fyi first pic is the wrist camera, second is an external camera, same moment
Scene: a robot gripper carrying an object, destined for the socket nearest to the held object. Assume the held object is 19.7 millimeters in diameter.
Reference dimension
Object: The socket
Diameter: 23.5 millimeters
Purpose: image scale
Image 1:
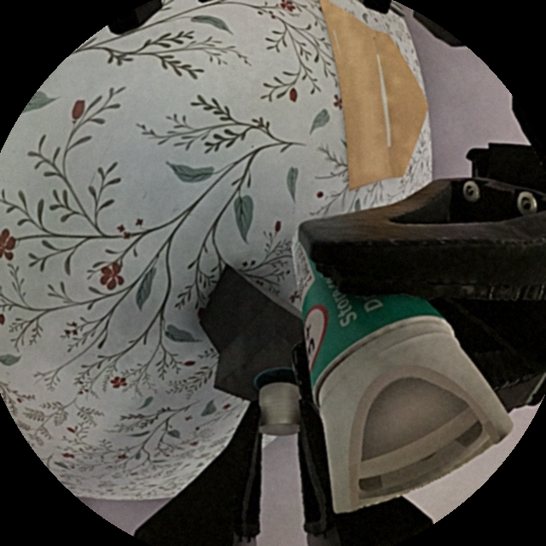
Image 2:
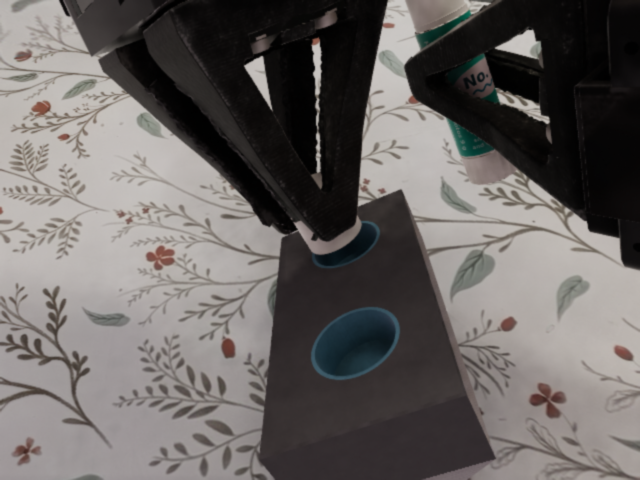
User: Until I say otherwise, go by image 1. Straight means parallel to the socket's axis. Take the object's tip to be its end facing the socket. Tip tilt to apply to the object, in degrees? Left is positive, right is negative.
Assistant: +4°
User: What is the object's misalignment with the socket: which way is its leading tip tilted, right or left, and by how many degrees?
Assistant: Right, 4 degrees
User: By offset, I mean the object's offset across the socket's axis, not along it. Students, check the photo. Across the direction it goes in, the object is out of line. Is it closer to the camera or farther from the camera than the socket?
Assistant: Farther
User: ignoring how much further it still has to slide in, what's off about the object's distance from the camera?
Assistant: it's too far
